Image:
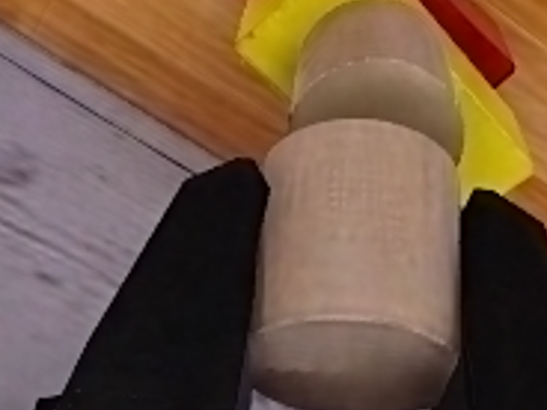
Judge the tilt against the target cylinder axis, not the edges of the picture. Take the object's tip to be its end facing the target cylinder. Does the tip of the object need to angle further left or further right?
Further left
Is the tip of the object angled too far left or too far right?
Too far right
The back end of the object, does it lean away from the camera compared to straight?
Yes
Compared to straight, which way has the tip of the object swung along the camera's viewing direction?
Toward the camera
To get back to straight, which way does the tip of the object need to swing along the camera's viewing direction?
Away from the camera
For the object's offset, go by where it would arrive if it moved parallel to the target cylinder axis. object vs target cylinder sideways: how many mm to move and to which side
2.7 mm, right
